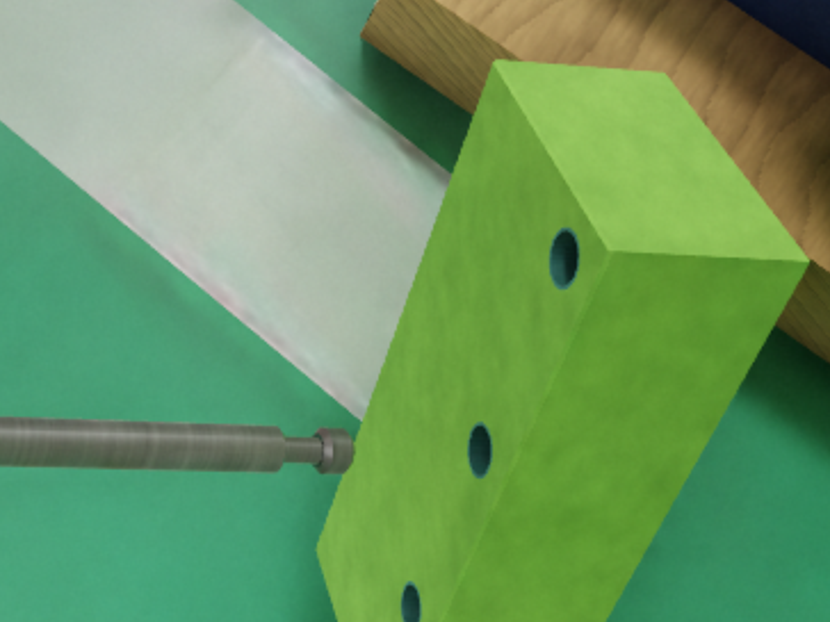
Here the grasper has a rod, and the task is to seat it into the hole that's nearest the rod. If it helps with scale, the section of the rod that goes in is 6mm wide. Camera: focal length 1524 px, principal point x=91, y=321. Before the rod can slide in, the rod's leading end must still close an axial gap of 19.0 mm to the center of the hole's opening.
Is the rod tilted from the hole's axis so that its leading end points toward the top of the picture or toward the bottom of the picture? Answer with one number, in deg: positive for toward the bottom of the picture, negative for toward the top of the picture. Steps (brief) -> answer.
Leading end at x=346, y=451
30 mm back along its center line: x=127, y=445
If it were straight, that would be at x=118, y=445
The difference has a component of 0.8 px toward the top of the picture
At about 8.12 px/mm, that's 0.8 / 8.12 = 0.1 mm
Its rear end leans asin(0.1 / 30) = 0° that way
Answer: 0

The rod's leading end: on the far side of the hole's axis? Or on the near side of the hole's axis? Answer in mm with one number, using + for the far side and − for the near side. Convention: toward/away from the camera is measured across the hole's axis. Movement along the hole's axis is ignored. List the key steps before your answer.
Leading end at x=346, y=451, hole at x=479, y=450
Gap along the axis ≈ 19.0 mm
Pushed straight in, it lands at x=484, y=454
Its miss has a component of 5.1 px to the near side
Scale that way ≈ 3.36 px/mm
Offset = 5.1 / 3.36 = 1.5 mm
Answer: -1.5

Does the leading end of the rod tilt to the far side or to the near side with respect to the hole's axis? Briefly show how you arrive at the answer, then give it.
If it were straight, the rod would be seen about 70° from end-on
It's seen about 62° from end-on
Its rear end leans 70 - 62 = 8° to the near side, so its leading end points to the far side
Answer: far side
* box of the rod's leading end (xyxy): [335, 428, 357, 474]
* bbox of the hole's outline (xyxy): [468, 425, 491, 475]
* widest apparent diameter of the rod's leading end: 47 px
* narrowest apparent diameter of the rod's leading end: 22 px
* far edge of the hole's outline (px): x=468, y=450
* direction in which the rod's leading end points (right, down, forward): [0.95, 0.05, 0.32]
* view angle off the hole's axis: 65 deg
